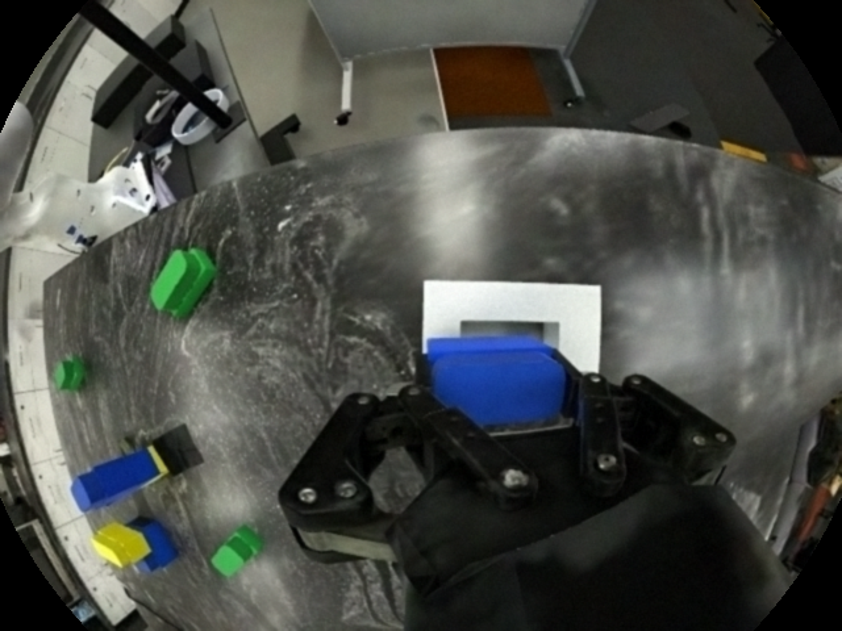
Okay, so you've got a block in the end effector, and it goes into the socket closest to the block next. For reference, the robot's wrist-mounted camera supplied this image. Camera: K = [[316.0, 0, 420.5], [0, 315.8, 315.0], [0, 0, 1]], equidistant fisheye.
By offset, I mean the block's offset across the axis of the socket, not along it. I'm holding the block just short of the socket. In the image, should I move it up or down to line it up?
up

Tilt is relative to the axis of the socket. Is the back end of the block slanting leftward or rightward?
It slants rightward.

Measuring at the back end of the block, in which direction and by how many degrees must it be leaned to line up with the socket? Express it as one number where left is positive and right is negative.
+5°

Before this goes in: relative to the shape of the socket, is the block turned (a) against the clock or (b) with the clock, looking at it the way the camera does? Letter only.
a

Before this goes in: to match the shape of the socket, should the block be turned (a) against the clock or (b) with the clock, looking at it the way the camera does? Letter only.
b

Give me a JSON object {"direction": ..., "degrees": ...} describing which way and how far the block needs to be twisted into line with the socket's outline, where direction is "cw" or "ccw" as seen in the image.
{"direction": "cw", "degrees": 2}

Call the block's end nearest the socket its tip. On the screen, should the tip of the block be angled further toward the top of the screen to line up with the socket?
No

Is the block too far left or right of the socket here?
left

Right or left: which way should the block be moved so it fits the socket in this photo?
right

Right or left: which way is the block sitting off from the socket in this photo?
left
